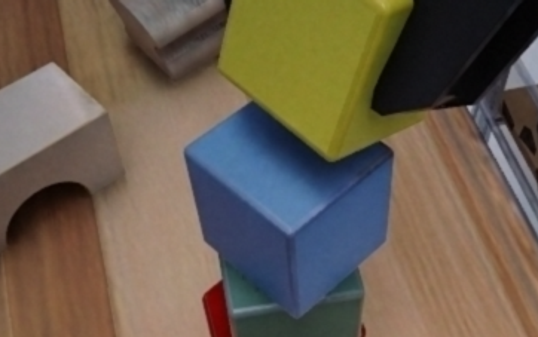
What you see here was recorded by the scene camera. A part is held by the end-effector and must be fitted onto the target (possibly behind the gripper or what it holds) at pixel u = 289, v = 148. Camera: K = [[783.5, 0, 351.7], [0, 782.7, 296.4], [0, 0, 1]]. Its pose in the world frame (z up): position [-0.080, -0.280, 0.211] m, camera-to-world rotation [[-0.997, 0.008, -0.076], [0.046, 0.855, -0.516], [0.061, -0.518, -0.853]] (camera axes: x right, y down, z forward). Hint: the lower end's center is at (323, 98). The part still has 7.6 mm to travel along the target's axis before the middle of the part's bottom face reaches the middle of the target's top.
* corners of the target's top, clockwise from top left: (179, 147), (289, 71), (397, 149), (290, 236)
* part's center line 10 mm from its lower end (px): (339, 51)
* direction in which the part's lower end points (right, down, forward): [-0.32, 0.66, 0.68]
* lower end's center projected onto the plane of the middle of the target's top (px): (321, 127)
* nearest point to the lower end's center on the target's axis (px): (289, 119)
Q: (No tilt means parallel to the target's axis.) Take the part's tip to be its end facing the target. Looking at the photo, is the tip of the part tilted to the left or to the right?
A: To the left.
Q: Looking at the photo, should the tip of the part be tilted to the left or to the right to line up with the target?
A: To the right.
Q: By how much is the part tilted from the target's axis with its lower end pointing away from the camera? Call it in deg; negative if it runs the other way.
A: -13
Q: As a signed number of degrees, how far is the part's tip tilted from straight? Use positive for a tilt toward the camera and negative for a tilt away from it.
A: +13°
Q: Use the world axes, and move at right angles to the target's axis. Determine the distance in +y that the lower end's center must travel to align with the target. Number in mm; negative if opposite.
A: 5.3
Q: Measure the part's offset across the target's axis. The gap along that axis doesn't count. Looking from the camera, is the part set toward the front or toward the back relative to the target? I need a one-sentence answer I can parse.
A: It is set toward the back.
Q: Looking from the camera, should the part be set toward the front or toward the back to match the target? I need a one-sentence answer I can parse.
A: It should be set toward the front.
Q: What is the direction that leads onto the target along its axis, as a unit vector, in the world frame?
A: [0.00, 0.00, -1.00]
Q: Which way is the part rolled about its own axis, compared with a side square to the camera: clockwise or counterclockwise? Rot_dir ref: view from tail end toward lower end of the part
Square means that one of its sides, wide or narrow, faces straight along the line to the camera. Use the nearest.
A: clockwise
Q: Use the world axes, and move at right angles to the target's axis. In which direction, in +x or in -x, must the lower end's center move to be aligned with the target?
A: +x
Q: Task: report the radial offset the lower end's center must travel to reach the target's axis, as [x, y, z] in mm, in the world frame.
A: [6.3, 5.3, 0.0]
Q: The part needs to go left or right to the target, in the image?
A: Left
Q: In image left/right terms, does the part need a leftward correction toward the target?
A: Yes
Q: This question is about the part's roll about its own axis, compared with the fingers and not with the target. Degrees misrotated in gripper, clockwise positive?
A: +2°
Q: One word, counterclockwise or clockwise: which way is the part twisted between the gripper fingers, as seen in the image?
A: clockwise
